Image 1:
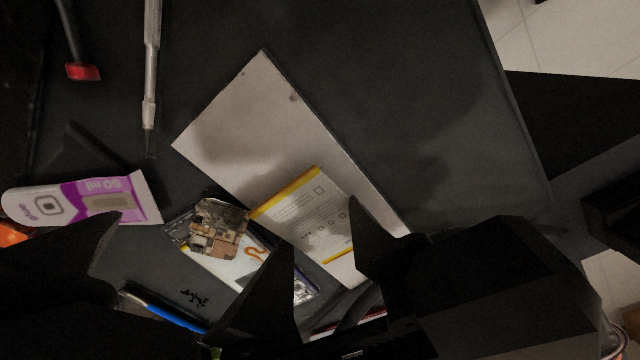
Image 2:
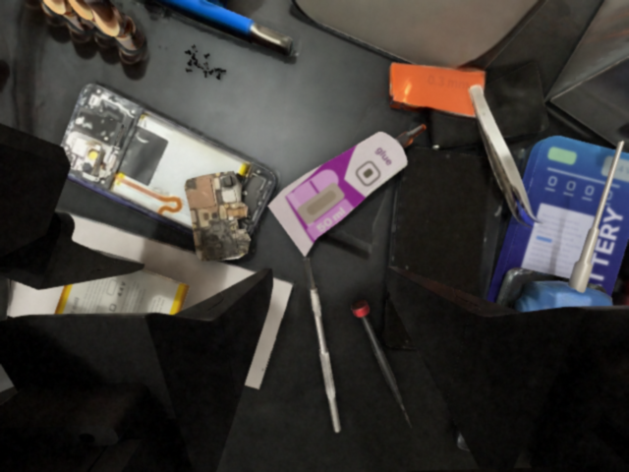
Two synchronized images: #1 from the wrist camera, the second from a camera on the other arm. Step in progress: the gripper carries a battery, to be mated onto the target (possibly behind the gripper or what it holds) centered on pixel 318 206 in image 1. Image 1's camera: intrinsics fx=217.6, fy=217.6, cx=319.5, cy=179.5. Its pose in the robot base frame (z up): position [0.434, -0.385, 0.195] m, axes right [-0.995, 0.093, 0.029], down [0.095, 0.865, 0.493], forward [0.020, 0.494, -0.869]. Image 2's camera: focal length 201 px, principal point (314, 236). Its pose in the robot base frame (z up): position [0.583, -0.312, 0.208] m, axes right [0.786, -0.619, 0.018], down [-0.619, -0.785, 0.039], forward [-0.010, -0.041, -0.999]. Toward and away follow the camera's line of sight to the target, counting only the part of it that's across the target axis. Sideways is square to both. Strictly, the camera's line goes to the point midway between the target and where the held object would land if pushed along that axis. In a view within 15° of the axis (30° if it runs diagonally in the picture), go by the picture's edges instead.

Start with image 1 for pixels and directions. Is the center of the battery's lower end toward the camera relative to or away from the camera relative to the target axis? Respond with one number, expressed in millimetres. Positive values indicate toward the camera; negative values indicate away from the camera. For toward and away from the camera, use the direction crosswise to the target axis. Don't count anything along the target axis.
0.5

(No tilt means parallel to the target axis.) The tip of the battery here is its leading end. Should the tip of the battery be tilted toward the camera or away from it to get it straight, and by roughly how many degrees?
Away from the camera, 8°

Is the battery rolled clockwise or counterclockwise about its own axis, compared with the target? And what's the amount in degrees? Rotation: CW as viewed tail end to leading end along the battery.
counterclockwise, 1 degree
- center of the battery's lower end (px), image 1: (320, 221)
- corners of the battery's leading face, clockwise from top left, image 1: (247, 212), (314, 163), (384, 230), (324, 261)
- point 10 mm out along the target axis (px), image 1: (318, 214)
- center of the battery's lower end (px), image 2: (121, 308)
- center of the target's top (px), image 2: (144, 297)
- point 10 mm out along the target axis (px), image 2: (134, 302)
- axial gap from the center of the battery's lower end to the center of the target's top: 20.2 mm
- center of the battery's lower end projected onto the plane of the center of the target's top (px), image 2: (144, 298)
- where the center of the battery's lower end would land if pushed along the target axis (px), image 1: (319, 206)
